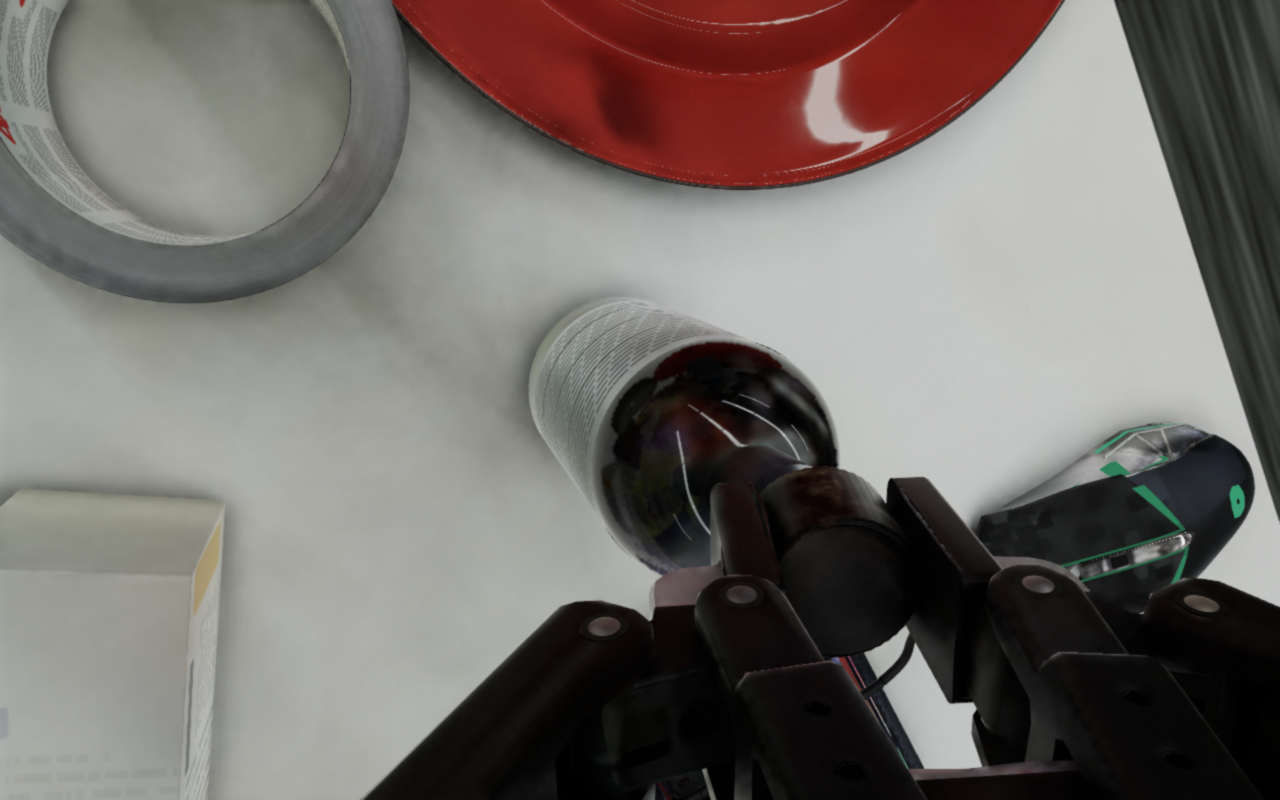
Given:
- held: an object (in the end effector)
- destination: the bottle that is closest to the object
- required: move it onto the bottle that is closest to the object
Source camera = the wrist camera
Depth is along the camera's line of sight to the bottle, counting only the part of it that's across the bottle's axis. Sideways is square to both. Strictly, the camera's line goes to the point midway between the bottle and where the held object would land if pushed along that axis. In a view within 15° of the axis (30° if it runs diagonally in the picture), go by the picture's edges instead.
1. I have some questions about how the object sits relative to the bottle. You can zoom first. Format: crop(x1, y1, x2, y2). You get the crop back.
crop(690, 430, 940, 680)
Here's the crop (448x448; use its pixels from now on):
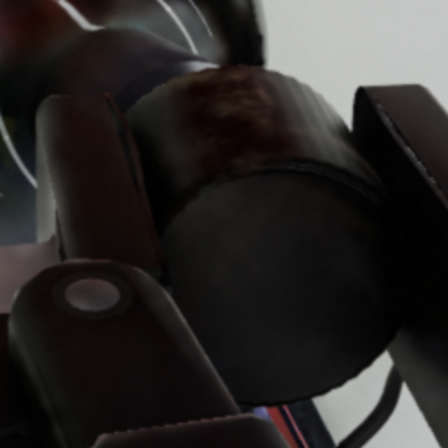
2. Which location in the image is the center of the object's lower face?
(224, 183)
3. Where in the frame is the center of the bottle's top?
(179, 160)
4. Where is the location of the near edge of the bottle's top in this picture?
(107, 104)
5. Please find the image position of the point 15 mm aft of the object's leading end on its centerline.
(258, 262)
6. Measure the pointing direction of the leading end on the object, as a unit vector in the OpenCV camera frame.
[-0.03, -0.35, 0.94]
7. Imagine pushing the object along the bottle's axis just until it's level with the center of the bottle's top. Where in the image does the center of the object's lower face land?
(175, 146)
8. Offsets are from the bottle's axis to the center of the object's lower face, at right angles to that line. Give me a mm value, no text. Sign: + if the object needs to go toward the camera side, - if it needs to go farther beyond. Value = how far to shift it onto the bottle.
-1.4
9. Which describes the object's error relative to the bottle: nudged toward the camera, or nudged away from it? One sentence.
It's nudged toward the camera.
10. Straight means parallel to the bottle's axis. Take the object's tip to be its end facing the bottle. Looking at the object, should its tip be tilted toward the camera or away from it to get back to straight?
toward
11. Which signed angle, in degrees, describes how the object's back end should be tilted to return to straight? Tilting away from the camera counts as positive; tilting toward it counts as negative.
+7°
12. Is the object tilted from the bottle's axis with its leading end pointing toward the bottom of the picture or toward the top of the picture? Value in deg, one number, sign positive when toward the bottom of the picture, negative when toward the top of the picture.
-15
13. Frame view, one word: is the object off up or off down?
up
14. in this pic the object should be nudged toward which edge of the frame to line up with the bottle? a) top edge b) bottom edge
b
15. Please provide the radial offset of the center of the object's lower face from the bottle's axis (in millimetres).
1.7
